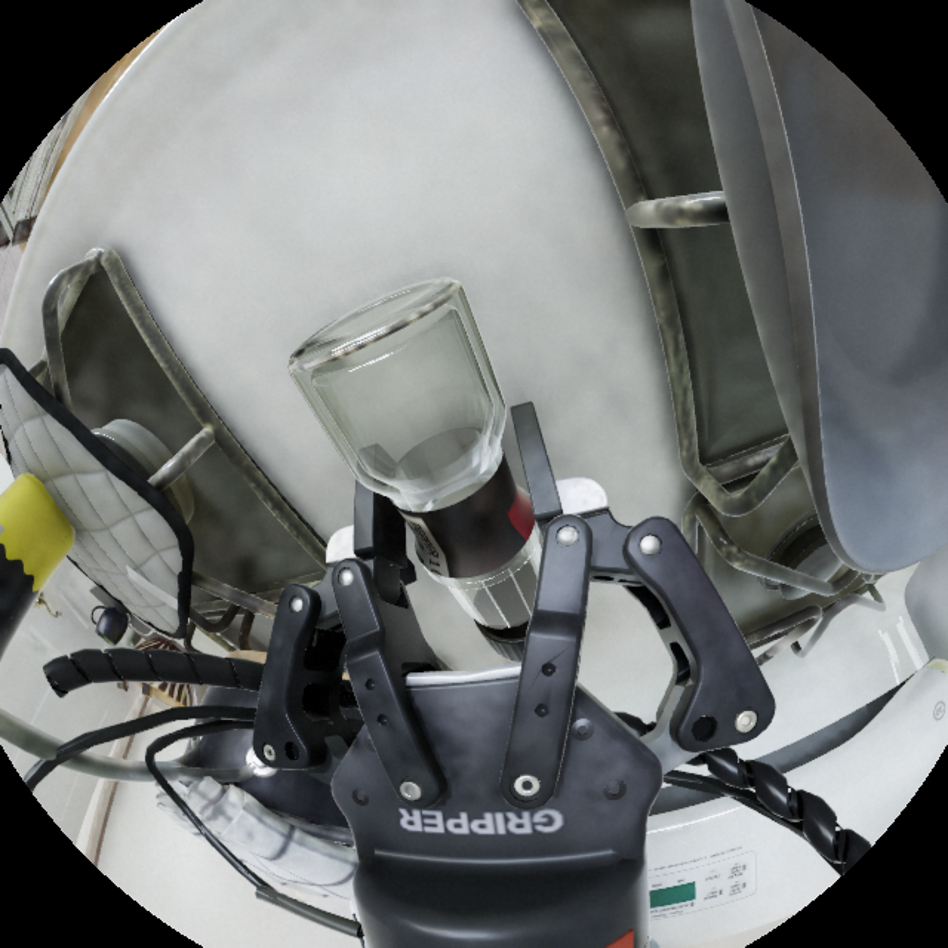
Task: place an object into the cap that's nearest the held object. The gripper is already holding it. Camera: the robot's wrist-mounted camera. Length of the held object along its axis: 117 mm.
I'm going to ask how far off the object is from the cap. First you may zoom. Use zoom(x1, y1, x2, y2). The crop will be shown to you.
zoom(260, 310, 690, 740)
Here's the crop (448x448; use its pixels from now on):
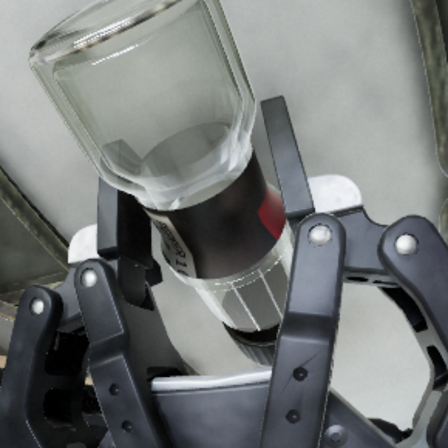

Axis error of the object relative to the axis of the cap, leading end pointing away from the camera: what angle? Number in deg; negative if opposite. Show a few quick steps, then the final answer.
Leading end at (256, 291)
50 mm back along its center line: (212, 206)
If it were straight, that would be at (211, 201)
The difference has a component of 4.7 px nearer to the camera
At about 1.97 px/mm, that's 4.7 / 1.97 = 2.4 mm
Its tail end leans asin(2.4 / 50) = 3° that way, so its leading end points further from the camera
Answer: 3

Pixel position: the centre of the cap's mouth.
(268, 301)

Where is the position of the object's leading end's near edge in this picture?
(274, 326)

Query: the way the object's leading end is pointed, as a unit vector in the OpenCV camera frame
[0.33, 0.73, 0.60]

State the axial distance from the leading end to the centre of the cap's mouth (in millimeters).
12.9

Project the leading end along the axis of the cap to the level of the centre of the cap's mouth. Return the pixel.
(264, 307)

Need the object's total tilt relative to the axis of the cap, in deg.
3
